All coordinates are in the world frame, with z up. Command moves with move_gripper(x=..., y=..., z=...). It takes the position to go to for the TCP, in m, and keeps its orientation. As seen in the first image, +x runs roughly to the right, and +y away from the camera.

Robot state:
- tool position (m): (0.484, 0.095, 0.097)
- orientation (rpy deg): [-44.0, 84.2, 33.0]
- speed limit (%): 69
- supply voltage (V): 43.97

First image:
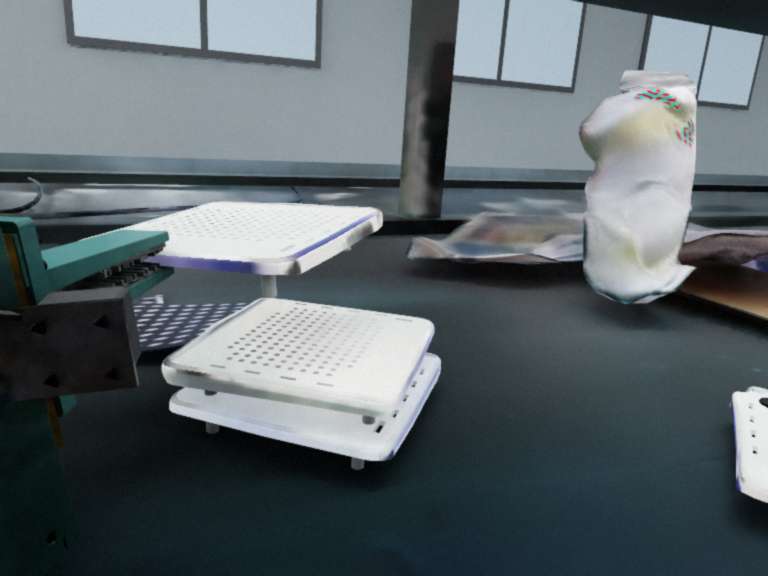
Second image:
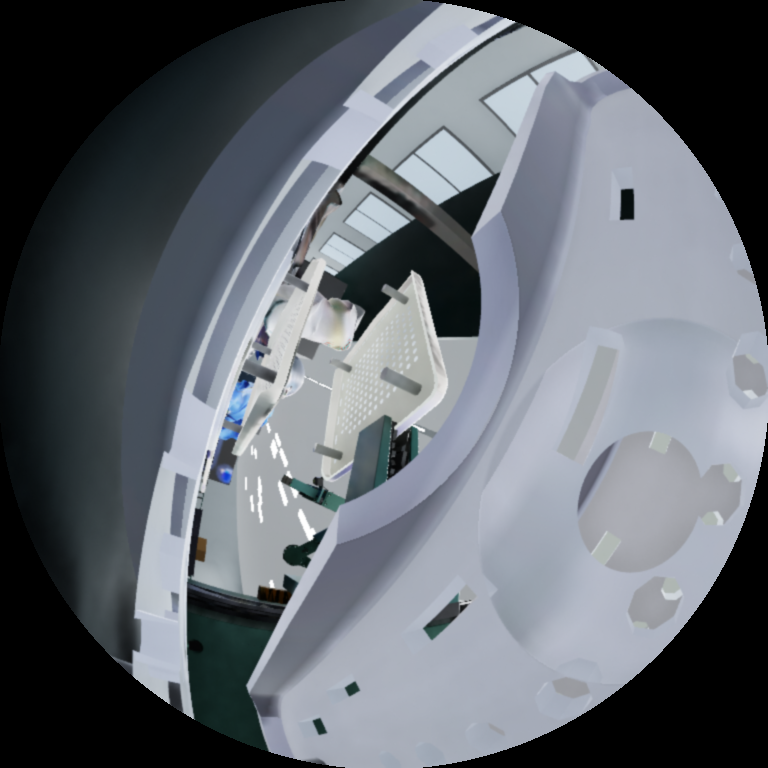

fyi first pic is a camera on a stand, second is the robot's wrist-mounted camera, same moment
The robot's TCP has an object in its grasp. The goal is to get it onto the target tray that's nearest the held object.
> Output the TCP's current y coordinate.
0.095
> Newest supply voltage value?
43.97 V
